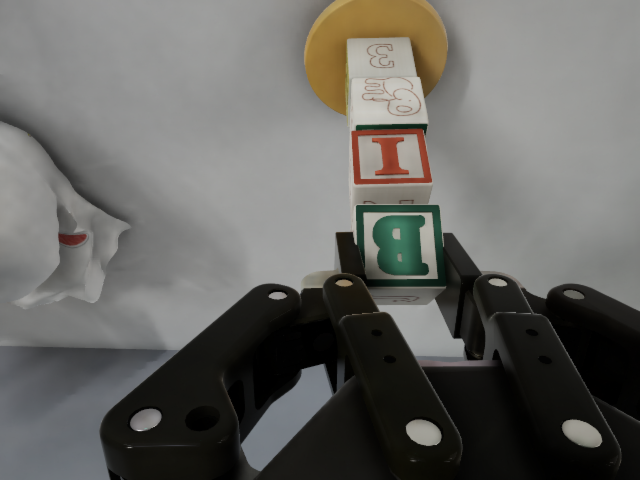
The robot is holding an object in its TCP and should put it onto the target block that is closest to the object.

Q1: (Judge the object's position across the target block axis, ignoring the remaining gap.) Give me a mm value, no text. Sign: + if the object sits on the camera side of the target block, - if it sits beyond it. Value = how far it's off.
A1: 5.1
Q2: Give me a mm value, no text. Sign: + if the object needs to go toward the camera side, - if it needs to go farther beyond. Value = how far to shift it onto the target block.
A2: -5.1
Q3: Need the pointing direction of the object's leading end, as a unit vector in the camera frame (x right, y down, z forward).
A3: [0.00, -0.95, 0.32]
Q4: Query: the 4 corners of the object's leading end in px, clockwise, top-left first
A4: [353, 203], [441, 202], [423, 232], [349, 232]
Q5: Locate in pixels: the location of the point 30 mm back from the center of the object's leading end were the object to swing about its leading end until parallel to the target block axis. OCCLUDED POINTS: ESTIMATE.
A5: [399, 289]
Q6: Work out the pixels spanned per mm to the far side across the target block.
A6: 1.5
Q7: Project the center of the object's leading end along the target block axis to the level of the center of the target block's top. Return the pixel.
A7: [389, 202]
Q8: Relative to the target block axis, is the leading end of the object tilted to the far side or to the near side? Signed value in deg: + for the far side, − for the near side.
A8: -15
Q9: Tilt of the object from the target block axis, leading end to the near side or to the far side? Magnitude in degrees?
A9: near side, 15°
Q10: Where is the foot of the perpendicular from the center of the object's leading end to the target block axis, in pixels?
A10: [391, 226]
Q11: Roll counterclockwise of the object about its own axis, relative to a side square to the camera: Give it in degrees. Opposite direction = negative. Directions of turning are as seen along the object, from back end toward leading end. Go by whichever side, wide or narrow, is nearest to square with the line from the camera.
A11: -9
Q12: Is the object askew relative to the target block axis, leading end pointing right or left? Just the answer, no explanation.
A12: right
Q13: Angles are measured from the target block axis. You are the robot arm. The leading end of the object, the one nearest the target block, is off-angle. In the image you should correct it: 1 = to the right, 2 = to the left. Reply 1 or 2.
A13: 2
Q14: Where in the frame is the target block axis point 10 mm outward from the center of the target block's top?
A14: [392, 230]
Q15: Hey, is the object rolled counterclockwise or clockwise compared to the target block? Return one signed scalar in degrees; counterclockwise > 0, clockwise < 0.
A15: -2
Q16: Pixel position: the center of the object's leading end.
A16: [391, 218]
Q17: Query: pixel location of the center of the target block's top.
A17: [389, 210]
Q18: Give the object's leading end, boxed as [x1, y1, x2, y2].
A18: [349, 202, 441, 232]
